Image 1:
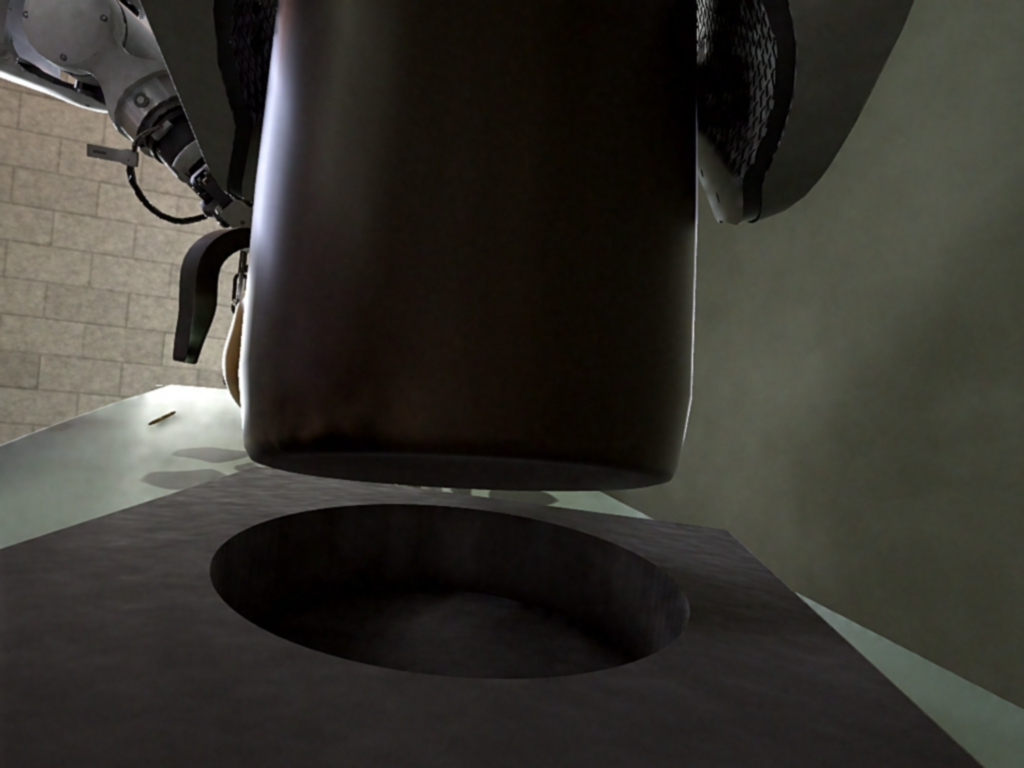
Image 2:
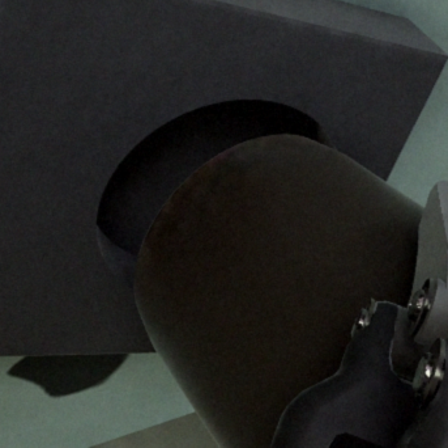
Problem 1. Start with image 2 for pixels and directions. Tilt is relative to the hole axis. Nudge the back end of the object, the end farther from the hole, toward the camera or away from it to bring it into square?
Toward the camera

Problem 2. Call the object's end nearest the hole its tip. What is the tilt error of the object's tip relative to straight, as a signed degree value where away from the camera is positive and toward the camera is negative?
-5.4°

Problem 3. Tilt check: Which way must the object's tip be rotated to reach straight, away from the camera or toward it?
The tip must be rotated 5.4° away from the camera.

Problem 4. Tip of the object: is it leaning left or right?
Left.
